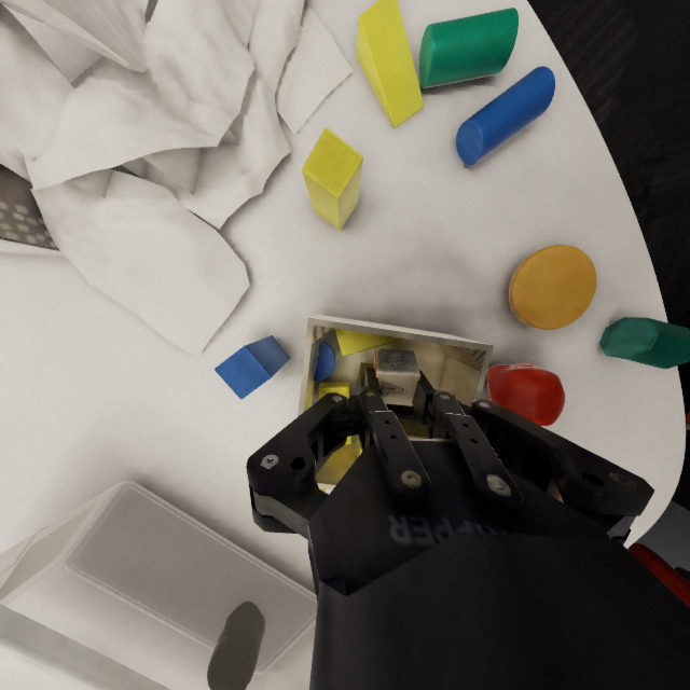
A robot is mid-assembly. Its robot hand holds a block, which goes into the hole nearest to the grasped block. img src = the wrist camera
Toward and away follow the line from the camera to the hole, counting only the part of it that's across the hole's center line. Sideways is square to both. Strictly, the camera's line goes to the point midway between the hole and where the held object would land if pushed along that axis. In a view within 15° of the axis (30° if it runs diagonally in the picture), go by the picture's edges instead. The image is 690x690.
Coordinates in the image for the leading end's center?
(390, 390)

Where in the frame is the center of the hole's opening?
(389, 394)

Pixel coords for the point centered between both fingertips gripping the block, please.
(391, 380)

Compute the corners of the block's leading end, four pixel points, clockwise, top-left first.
(372, 376), (407, 379), (412, 406), (372, 403)

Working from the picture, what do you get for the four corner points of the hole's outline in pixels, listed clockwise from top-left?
(369, 376), (406, 380), (413, 415), (370, 410)

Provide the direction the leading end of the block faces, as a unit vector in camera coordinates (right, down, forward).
[-0.02, 0.84, 0.54]

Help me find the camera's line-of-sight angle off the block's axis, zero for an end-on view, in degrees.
47.0 degrees

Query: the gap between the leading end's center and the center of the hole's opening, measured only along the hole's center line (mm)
4.7 mm

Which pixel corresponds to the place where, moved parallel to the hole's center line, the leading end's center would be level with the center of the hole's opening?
(389, 394)

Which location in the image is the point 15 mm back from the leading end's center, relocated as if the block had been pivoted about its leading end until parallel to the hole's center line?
(395, 378)

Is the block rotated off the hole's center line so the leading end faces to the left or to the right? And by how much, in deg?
right, 8.9 degrees

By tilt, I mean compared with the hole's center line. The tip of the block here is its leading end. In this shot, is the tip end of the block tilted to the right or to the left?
It's tilted to the right.

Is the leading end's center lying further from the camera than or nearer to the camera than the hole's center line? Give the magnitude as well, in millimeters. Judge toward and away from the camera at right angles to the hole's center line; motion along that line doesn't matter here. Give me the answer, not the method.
further, 0.4 mm

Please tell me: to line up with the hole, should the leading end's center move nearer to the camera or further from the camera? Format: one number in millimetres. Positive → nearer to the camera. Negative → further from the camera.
0.4

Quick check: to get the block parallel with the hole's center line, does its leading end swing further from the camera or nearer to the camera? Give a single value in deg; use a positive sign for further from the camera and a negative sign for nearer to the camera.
7.1

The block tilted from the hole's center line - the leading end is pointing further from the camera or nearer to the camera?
nearer

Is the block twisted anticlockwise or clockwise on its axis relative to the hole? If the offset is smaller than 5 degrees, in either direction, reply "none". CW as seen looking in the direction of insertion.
none

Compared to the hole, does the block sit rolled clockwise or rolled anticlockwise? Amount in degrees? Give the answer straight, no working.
clockwise, 2.6 degrees

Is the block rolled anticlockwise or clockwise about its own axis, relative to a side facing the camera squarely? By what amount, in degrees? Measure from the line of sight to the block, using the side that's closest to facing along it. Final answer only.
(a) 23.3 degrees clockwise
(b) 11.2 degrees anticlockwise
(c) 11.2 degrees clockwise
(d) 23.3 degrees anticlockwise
b

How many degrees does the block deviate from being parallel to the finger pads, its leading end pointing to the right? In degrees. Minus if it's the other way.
0.0
